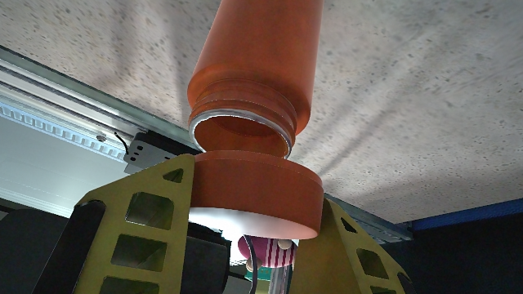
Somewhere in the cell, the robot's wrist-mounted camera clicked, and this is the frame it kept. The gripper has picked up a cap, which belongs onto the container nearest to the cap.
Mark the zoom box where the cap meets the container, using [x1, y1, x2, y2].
[140, 24, 410, 294]
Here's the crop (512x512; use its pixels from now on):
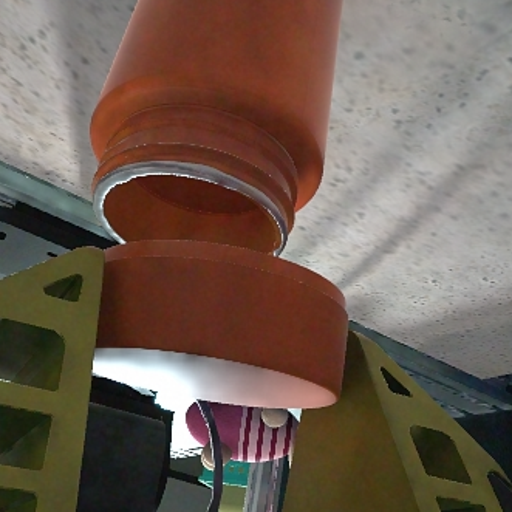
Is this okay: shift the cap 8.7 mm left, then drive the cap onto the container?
No. Tilt the cap's tail end 3° left and 7° toward the camera, pivoting on its leading end. Then make that move, and guide it straight on.
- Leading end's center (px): (218, 290)
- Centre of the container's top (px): (188, 228)
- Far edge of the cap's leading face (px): (207, 320)
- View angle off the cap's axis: 73°
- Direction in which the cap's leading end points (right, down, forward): [0.15, -0.91, 0.39]
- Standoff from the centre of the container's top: 12.2 mm
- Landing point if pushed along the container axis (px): (229, 237)
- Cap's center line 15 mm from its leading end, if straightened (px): (203, 362)
